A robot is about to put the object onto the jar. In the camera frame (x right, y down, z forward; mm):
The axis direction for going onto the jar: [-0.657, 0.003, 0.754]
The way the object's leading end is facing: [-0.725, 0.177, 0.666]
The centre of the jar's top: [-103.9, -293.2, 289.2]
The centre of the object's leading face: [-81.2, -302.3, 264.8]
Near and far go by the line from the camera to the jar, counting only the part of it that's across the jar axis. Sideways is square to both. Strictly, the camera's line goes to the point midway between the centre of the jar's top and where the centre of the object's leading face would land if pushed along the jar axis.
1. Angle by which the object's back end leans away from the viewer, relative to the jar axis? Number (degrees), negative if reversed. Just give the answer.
12

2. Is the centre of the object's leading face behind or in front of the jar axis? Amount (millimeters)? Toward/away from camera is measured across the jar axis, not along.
8.8 mm behind

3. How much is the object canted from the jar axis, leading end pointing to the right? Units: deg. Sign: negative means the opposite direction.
-2
